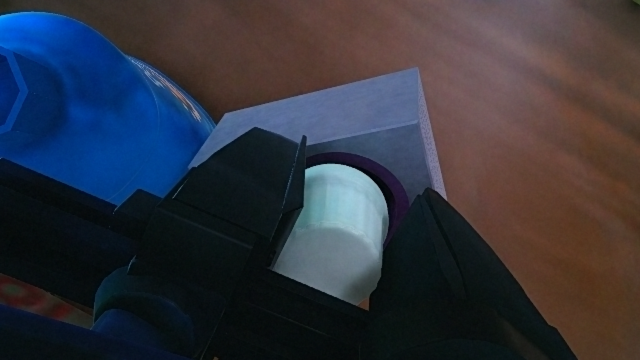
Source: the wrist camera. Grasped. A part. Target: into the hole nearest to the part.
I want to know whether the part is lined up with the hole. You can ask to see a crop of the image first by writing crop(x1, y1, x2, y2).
crop(180, 80, 460, 360)
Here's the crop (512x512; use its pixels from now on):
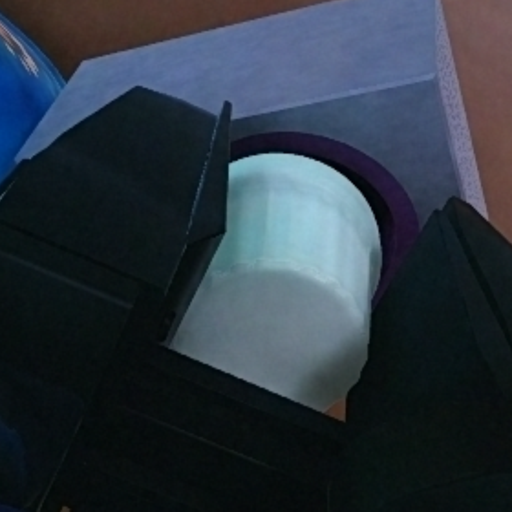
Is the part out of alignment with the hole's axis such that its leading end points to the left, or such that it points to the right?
left
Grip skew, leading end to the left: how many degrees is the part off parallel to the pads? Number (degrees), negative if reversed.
0
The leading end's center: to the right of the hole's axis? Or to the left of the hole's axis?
left
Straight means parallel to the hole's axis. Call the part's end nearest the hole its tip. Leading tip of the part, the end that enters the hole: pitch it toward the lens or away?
Toward the lens
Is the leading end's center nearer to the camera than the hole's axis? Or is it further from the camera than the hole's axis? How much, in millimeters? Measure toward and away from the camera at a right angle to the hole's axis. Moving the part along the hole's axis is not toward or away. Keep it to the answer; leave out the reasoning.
nearer, 2.6 mm
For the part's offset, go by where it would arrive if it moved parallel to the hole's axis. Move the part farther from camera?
Yes
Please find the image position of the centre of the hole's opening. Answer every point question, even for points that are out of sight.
[295, 235]
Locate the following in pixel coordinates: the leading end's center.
[278, 242]
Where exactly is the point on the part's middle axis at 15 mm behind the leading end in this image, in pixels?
[274, 303]
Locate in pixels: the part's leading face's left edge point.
[180, 225]
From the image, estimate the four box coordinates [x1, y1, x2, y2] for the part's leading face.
[179, 150, 378, 327]
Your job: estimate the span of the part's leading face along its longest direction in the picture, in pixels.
199 px
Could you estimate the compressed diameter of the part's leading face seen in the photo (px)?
176 px
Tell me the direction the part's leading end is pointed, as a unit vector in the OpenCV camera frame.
[0.06, -0.40, 0.92]
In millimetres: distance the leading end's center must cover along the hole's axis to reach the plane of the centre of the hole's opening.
5.2 mm
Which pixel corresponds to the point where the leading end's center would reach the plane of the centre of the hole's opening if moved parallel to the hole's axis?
[284, 218]
